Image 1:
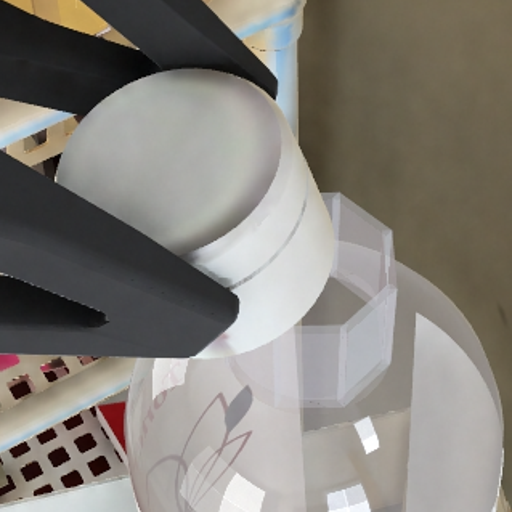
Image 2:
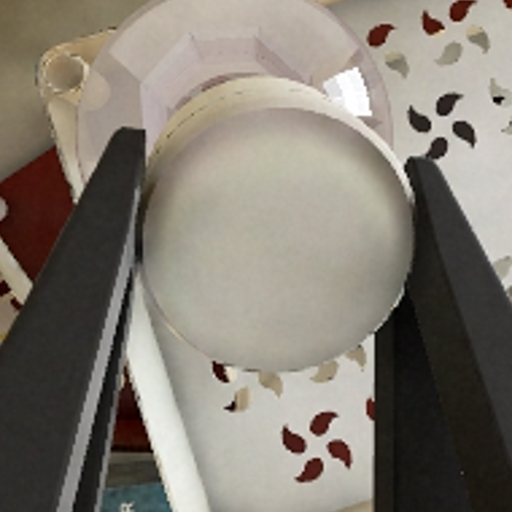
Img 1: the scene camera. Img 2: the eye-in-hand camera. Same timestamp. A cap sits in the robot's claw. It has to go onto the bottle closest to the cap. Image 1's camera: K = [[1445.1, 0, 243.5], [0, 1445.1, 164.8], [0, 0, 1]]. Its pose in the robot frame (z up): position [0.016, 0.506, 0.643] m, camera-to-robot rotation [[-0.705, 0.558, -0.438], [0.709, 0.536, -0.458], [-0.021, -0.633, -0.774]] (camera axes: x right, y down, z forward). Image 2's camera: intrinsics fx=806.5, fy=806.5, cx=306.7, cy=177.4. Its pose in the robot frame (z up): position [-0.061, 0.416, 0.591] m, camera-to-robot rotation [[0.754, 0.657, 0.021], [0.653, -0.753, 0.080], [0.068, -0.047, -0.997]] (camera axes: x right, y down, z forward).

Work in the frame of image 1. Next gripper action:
Swing the cap's top 13.0° right and 2.7° farther from the camera, pivoting on its bottom. Shift the cap 12.2 mm right and 3.9 mm farther from the camera. Then slide it straight on.
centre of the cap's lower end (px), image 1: (221, 256)
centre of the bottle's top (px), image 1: (307, 260)
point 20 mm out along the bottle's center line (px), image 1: (309, 172)
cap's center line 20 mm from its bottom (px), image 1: (181, 173)
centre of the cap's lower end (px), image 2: (262, 194)
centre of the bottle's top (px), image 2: (229, 113)
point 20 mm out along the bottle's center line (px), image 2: (224, 93)
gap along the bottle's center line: 6.7 mm
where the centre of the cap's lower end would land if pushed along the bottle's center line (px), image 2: (261, 195)
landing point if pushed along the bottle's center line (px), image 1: (223, 283)

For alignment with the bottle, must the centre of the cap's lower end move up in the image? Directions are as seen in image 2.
yes

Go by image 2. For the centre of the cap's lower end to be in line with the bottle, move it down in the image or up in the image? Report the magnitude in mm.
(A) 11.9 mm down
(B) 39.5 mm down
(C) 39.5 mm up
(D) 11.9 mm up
D

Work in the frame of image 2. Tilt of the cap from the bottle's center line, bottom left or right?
left

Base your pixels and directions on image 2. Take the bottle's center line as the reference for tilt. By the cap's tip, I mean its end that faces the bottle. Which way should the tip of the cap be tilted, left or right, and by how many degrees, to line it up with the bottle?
Right, 3.5 degrees
